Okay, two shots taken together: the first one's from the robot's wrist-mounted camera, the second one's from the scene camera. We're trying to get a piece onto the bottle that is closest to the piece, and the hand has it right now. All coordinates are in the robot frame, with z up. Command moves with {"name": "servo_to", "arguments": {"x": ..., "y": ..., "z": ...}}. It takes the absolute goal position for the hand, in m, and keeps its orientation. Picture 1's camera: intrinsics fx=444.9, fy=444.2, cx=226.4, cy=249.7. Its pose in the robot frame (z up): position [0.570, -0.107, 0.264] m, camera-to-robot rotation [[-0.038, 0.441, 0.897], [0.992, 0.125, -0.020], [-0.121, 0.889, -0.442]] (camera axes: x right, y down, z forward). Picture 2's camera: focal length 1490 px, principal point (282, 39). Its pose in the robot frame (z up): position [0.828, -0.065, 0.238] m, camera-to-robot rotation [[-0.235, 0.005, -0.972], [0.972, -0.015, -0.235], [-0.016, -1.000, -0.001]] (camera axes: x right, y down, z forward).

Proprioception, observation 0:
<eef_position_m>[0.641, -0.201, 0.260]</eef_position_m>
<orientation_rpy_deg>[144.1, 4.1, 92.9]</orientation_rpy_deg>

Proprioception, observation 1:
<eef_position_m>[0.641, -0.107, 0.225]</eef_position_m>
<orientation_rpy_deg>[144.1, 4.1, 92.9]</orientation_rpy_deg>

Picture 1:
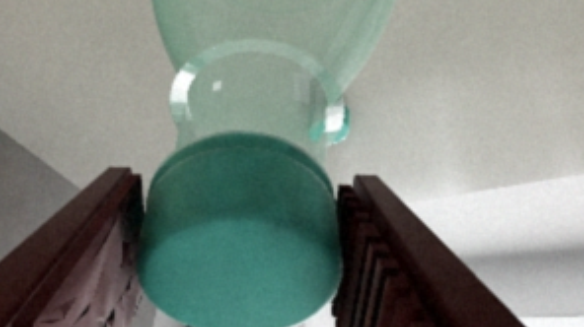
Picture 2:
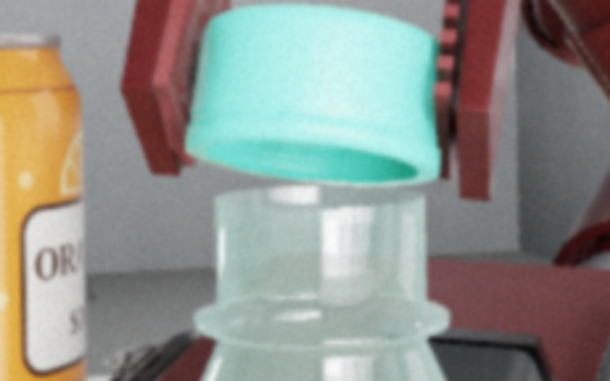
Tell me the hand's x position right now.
0.641 m

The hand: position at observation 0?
[0.641, -0.201, 0.260]

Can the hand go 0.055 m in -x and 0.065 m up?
{"name": "servo_to", "arguments": {"x": 0.586, "y": -0.107, "z": 0.290}}
